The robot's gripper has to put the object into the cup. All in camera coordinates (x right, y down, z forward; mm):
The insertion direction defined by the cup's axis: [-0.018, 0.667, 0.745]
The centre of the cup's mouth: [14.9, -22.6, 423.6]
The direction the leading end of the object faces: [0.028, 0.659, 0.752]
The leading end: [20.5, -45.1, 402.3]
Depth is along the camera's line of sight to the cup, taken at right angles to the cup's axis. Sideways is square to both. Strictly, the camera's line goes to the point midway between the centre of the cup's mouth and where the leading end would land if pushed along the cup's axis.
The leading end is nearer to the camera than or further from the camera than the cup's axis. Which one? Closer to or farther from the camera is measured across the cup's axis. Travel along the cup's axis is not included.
further
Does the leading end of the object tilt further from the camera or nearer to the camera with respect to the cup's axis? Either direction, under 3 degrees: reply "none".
none
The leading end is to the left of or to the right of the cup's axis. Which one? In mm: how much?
4.9 mm right
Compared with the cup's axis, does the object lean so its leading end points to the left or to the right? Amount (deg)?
2.5 degrees right
